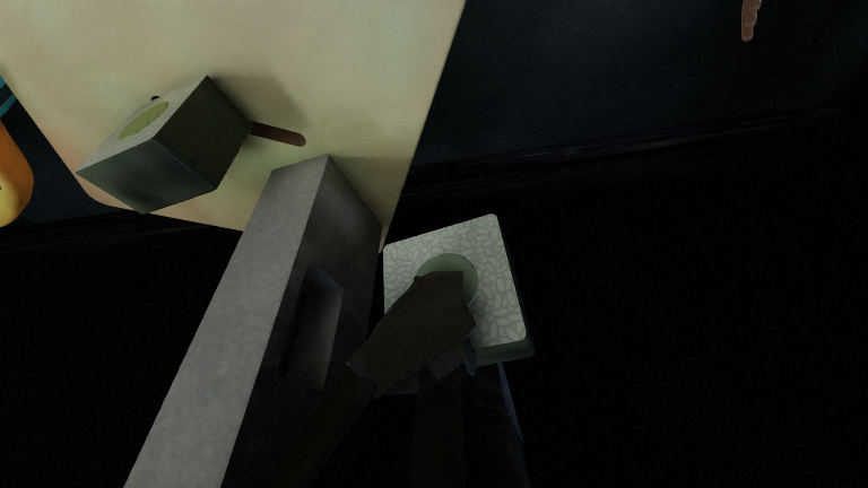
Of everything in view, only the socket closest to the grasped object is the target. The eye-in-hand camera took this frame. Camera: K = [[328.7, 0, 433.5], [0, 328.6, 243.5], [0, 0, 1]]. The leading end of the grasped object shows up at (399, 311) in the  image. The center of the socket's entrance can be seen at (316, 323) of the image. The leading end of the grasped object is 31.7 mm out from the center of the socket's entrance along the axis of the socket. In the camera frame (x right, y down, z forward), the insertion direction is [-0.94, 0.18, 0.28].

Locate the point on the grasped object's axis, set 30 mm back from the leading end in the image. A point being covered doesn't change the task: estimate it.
(491, 288)
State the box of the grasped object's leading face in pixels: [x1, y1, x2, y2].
[382, 245, 417, 377]
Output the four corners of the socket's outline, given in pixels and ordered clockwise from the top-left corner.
(309, 259), (344, 289), (323, 391), (275, 372)
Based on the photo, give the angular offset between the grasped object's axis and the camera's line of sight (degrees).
67°
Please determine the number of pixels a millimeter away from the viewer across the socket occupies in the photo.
1.9
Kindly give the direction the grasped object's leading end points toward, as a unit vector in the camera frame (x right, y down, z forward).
[-0.93, 0.27, 0.24]
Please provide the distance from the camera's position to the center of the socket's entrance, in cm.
12.3 cm
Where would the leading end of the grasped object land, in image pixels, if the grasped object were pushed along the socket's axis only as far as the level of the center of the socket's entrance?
(315, 322)
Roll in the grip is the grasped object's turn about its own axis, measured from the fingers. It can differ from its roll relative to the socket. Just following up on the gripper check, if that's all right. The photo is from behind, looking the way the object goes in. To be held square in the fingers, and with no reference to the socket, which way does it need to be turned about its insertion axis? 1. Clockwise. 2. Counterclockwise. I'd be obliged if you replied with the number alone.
1
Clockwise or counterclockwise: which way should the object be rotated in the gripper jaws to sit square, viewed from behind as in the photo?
Clockwise
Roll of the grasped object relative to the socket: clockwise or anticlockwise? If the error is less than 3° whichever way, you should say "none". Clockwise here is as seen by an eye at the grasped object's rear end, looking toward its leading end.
Anticlockwise
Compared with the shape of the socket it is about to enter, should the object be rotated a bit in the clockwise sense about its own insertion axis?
Yes
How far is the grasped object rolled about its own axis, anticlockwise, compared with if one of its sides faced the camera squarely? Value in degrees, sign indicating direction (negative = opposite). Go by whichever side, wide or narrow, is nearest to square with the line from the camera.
-23
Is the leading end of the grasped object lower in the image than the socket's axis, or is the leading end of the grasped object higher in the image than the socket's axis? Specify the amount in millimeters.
Higher, 0.3 mm
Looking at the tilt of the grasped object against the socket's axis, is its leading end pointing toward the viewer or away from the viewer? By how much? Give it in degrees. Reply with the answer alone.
Toward, 1°
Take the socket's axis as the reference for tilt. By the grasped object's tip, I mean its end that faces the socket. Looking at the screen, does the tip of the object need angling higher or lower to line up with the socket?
Higher
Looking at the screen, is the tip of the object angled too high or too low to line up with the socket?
Too low
